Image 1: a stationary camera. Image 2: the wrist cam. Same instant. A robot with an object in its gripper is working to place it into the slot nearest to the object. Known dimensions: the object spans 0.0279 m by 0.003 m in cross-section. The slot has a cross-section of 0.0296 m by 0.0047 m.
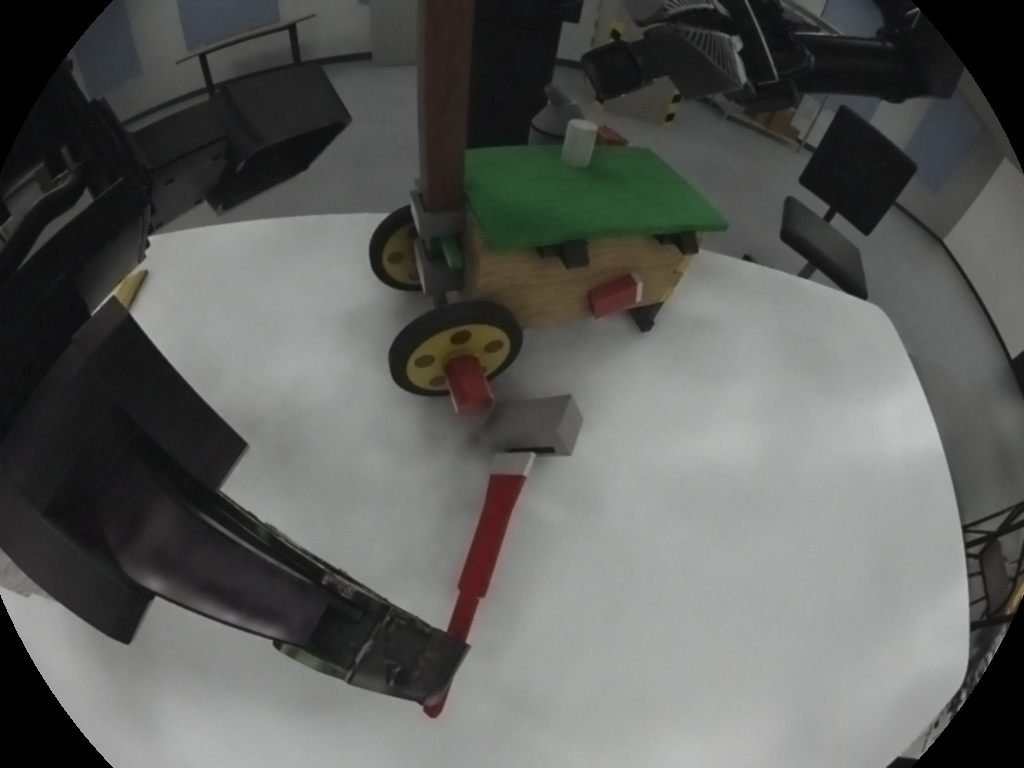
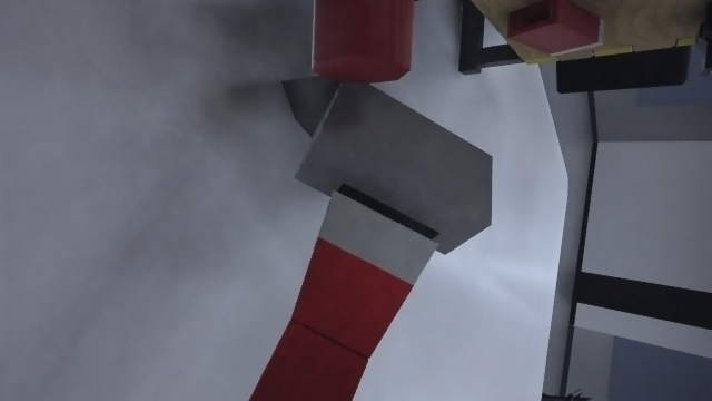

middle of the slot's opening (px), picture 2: (388, 213)
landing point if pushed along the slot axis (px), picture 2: (390, 195)
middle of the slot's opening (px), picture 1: (529, 450)
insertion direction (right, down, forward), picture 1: [0.35, -0.64, 0.68]
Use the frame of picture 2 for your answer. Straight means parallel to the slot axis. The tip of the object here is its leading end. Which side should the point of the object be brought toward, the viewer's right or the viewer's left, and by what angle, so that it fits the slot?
The viewer's left, 10.6°
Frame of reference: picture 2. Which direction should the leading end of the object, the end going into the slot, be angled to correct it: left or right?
left
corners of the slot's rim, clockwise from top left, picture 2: (343, 182), (440, 233), (430, 240), (336, 192)
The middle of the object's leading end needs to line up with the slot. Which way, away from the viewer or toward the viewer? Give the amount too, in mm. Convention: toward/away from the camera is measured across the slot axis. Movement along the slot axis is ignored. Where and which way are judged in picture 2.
away, 7 mm
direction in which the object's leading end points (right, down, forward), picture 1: [0.28, -0.84, 0.46]
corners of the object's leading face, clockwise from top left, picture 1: (494, 453), (532, 451), (536, 454), (498, 455)
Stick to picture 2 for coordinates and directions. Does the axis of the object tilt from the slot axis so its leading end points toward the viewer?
yes
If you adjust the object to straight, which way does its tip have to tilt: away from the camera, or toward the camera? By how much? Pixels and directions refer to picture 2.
Away from the camera, 13.6 degrees
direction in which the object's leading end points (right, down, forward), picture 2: [0.42, -0.81, 0.41]
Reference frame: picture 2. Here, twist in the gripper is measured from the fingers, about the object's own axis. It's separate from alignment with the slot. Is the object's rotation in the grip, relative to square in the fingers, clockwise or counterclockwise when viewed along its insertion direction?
Counterclockwise
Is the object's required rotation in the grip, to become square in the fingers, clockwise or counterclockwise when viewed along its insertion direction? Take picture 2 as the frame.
Clockwise
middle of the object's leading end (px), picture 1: (514, 453)
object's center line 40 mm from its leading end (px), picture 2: (306, 387)
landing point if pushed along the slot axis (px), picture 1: (519, 443)
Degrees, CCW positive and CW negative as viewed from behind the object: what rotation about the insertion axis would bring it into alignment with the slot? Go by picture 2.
-10.4°
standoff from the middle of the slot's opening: 7 mm
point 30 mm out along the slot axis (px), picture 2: (364, 319)
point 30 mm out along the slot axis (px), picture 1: (509, 497)
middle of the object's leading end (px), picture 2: (385, 218)
